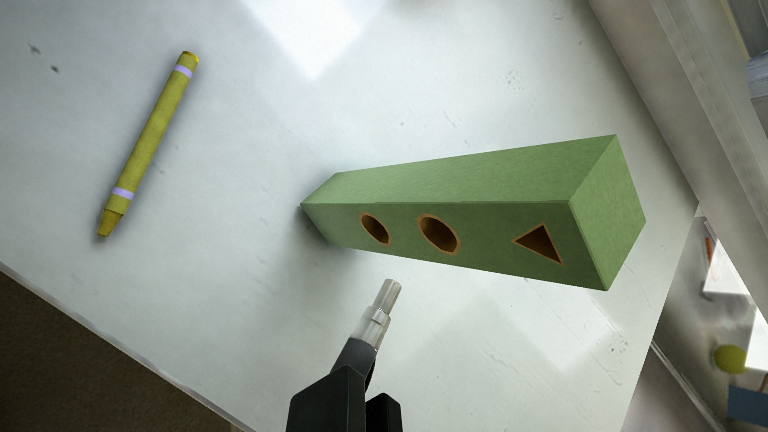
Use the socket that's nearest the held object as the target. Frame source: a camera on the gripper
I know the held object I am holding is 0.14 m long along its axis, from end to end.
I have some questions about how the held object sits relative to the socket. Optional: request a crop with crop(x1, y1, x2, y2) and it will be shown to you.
crop(240, 140, 480, 380)
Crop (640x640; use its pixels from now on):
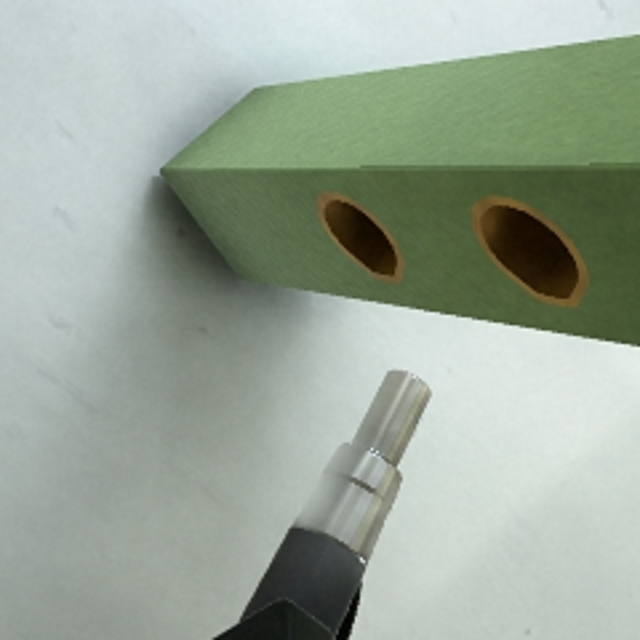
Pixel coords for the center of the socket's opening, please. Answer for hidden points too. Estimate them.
(529, 253)
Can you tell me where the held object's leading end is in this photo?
(409, 382)
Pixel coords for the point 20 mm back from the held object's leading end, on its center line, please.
(336, 530)
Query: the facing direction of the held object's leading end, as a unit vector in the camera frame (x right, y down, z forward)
[0.43, -0.77, 0.48]
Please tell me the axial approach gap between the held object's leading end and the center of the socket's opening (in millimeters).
23.5 mm
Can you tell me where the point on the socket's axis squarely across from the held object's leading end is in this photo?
(417, 380)
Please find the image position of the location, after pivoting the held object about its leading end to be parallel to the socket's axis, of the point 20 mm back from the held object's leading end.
(300, 505)
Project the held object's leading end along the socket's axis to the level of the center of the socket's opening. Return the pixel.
(521, 256)
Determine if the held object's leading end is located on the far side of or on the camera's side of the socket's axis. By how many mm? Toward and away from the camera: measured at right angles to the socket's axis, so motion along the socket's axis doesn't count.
Far side, 2.1 mm
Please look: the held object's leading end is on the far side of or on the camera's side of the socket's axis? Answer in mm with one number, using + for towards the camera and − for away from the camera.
-2.1
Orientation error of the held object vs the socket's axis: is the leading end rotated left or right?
Left
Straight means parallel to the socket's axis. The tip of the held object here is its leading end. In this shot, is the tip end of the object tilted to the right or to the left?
It's tilted to the left.
